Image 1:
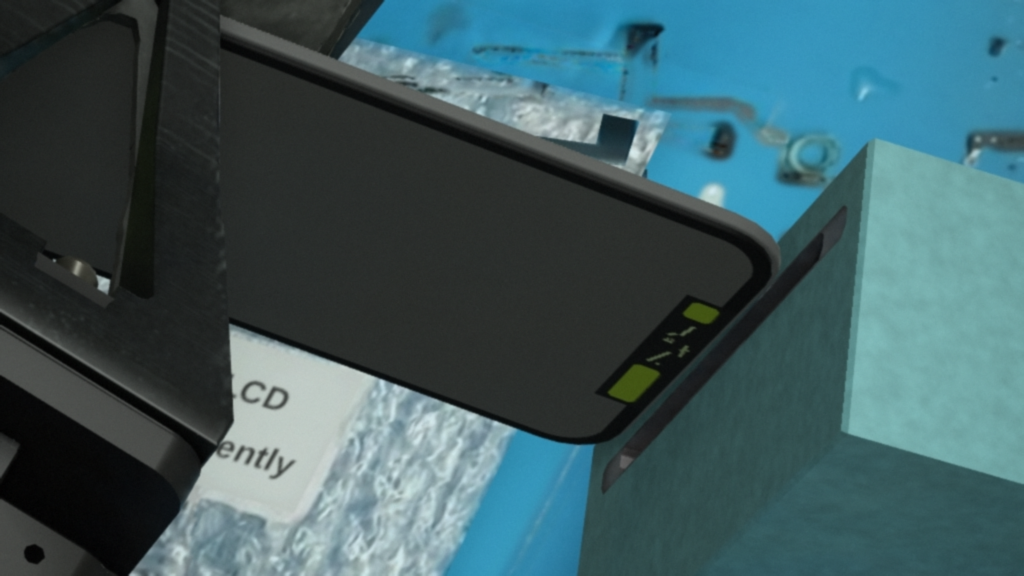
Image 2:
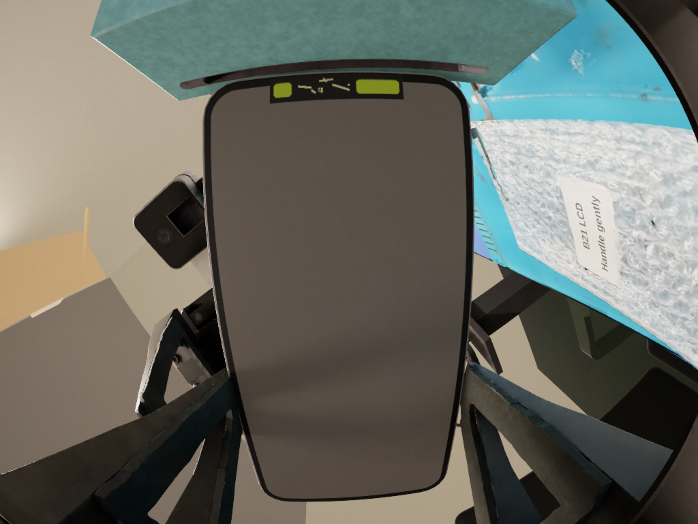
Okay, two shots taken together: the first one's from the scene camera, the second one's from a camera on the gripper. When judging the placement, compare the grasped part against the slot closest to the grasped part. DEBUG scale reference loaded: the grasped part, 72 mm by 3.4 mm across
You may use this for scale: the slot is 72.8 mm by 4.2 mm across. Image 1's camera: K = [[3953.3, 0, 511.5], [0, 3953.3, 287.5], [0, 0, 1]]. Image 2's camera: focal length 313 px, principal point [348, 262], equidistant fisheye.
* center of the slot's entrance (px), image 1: [716, 358]
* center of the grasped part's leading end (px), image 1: [697, 355]
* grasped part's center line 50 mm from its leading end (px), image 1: [363, 230]
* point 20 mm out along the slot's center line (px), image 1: [581, 319]
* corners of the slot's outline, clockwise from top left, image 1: [824, 228], [821, 256], [618, 475], [621, 450]
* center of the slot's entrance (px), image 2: [334, 64]
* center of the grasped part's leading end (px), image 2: [335, 72]
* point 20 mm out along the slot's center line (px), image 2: [337, 132]
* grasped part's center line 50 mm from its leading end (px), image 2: [343, 260]
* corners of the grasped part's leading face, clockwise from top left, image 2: [218, 81], [451, 74], [446, 78], [222, 85]
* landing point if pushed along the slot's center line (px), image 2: [335, 64]
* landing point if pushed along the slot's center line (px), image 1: [715, 360]
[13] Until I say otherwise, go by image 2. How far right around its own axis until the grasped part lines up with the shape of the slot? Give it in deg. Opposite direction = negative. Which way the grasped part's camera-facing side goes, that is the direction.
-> -1.3
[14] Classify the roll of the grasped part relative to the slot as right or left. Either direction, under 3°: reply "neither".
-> neither
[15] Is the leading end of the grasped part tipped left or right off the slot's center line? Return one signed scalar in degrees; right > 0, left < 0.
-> +0.8
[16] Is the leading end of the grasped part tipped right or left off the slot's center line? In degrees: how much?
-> right, 0.8°
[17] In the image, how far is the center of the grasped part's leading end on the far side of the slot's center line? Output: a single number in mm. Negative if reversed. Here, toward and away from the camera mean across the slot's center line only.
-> 0
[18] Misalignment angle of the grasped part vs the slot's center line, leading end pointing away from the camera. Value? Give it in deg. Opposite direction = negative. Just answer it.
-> -4.4
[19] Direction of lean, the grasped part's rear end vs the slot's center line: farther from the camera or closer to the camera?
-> farther
